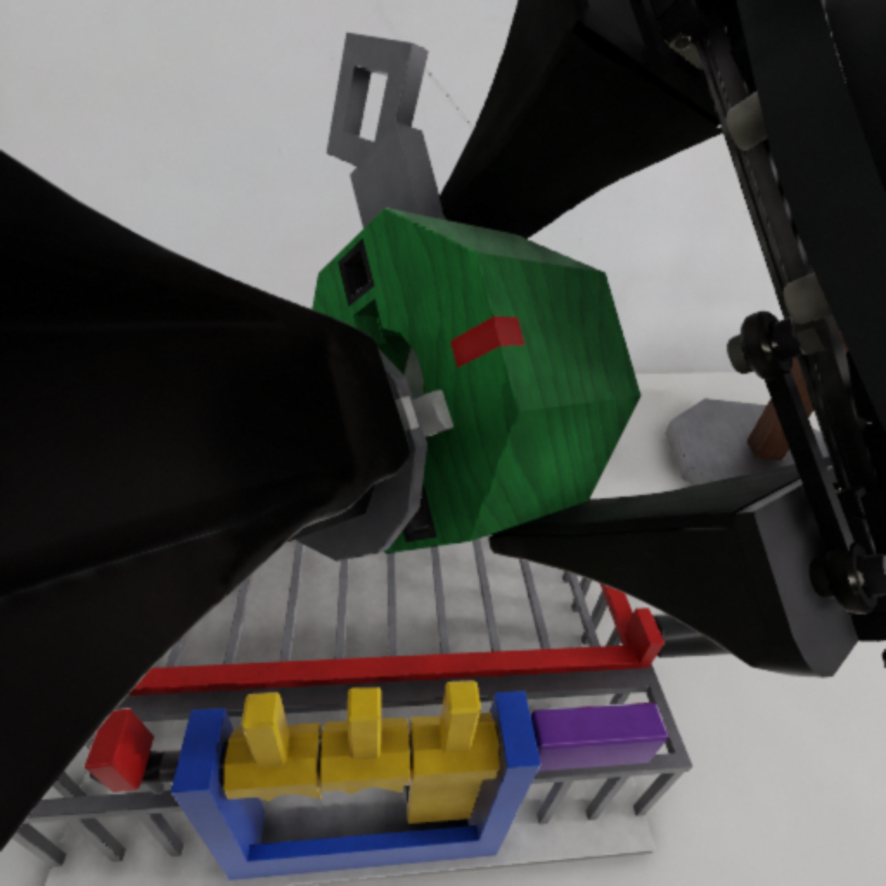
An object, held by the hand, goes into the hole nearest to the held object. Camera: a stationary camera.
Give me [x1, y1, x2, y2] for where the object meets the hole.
[130, 220, 600, 690]
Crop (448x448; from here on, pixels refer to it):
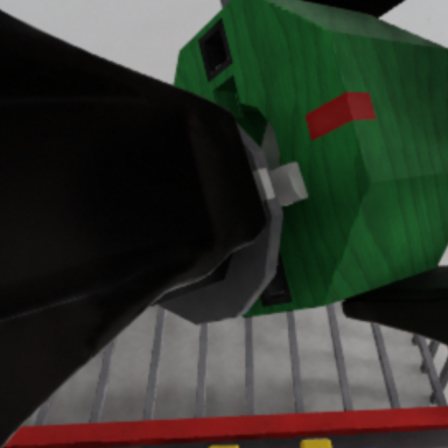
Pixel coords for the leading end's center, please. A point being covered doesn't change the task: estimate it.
(240,204)
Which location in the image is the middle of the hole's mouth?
(242,162)
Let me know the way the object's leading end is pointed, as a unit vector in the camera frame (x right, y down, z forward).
[0.57, -0.15, 0.81]
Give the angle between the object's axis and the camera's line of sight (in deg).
42°
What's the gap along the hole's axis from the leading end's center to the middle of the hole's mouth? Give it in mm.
4.8 mm
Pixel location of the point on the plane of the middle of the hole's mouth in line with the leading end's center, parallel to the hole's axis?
(259,201)
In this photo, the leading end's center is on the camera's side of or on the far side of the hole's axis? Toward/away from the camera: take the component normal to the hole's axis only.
camera's side
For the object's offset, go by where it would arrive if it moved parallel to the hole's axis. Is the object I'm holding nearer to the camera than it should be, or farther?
It's nearer than it should be.
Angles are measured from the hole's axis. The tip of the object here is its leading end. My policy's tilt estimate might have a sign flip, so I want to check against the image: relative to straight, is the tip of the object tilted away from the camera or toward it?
The tip is tilted away from the camera.
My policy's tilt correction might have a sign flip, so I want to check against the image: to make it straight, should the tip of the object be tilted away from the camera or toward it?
The tip should be tilted toward the camera.
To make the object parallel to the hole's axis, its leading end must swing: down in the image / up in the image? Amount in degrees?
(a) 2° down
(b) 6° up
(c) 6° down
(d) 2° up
a
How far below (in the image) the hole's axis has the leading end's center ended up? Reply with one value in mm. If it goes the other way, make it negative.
8.6
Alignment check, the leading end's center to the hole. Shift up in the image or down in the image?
up
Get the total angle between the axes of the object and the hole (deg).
12°
